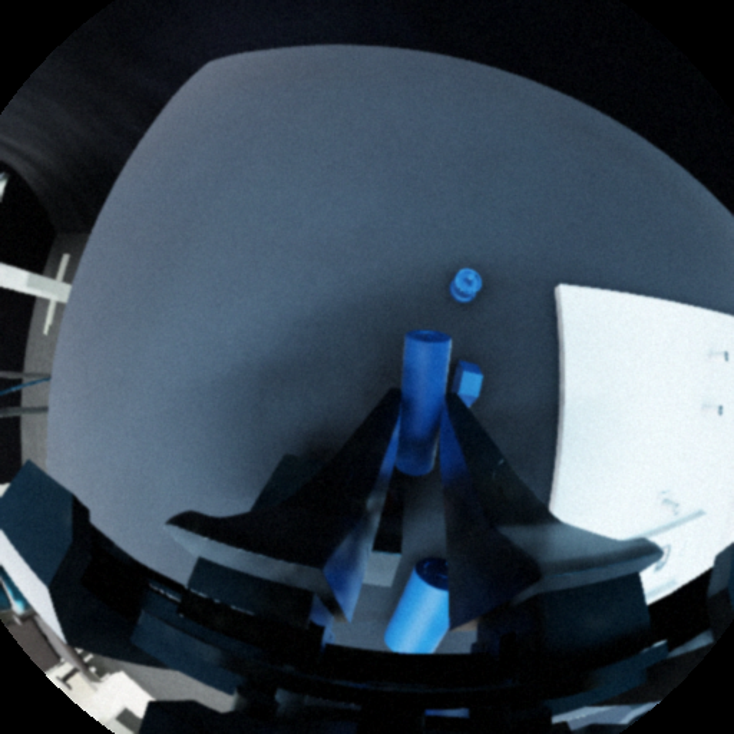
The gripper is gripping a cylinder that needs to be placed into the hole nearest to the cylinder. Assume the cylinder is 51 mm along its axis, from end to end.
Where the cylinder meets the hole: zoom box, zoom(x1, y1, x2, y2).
zoom(240, 340, 540, 640)
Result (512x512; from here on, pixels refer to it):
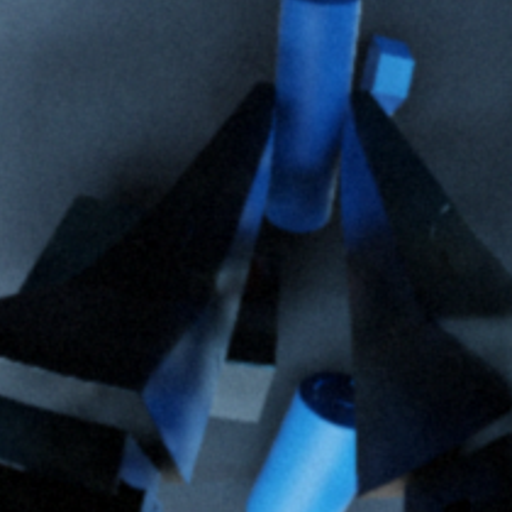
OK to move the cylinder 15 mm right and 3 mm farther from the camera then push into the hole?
Not yet. That move goes the wrong way. Tilt the cylinder's back end 4 degrees right, pivoting on its leading end. Shift the cylinder 15 mm left and 3 mm farther from the camera. Then guide it straight in.
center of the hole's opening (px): (223, 270)
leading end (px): (296, 214)
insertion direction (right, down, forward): [-0.10, 0.93, 0.35]
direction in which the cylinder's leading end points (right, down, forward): [-0.02, 0.93, 0.37]
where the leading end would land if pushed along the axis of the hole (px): (278, 290)
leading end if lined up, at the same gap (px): (234, 194)
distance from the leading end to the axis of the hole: 15 mm
